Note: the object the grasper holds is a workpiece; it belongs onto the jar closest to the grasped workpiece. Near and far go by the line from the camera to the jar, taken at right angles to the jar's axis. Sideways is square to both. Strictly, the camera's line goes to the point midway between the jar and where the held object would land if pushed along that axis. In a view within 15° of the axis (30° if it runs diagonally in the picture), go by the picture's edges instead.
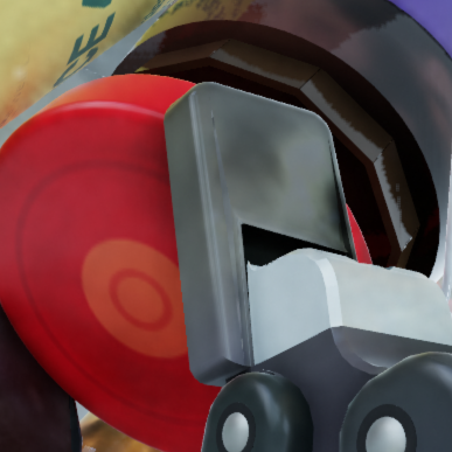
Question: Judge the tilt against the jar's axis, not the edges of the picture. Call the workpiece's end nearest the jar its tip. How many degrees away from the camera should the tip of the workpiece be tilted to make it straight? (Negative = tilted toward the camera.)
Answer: -4°

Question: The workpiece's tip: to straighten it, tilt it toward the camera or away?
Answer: Toward, by 4°.

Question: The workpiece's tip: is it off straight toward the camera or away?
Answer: Away, by 4°.

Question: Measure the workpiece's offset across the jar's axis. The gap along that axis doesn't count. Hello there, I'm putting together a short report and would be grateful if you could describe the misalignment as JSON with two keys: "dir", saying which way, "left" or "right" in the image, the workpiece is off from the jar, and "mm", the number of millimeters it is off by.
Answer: {"dir": "left", "mm": 0.7}

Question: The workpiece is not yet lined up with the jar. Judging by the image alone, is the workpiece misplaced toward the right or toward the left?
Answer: Toward the left

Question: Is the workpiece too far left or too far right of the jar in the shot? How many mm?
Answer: Left, 0.7 mm
